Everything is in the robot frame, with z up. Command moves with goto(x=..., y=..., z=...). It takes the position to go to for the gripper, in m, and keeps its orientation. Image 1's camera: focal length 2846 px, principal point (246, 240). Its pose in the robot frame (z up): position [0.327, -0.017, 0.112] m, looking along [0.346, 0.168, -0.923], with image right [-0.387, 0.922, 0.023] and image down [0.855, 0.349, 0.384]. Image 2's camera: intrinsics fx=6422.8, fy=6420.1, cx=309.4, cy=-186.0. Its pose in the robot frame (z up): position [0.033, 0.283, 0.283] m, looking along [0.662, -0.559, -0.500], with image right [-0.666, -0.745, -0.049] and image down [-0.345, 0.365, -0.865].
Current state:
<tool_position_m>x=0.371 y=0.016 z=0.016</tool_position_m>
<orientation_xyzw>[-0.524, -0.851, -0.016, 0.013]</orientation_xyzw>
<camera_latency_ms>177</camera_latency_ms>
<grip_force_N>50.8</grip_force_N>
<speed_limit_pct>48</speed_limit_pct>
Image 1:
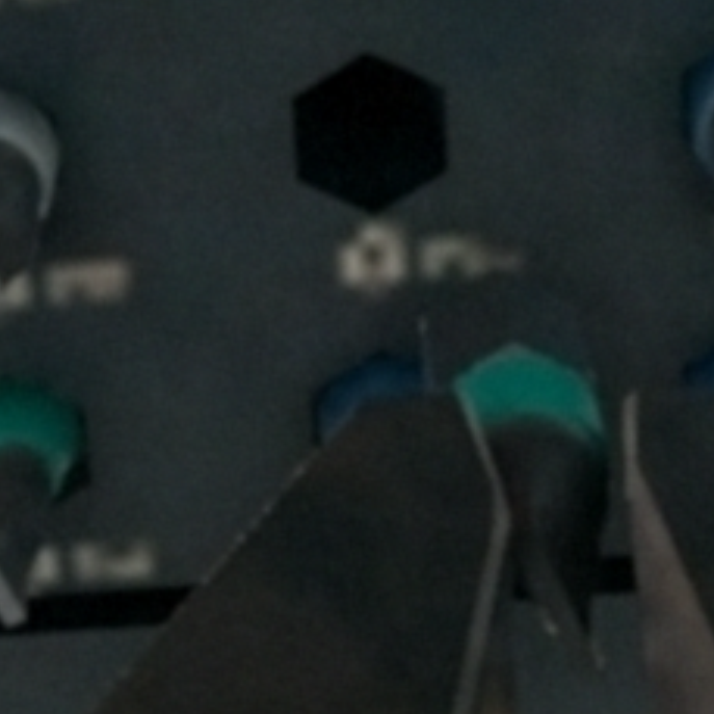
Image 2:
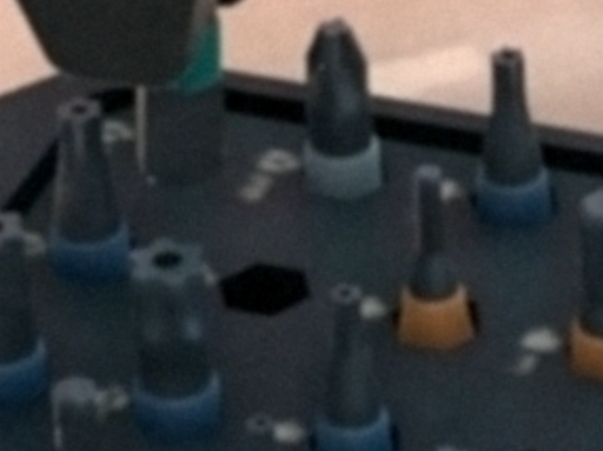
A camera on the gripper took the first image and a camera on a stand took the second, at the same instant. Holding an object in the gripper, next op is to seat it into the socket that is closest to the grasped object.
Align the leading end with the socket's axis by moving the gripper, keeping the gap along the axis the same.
goto(x=0.369, y=0.010, z=0.016)
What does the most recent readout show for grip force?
50.8 N
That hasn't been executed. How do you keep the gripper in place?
goto(x=0.371, y=0.016, z=0.016)
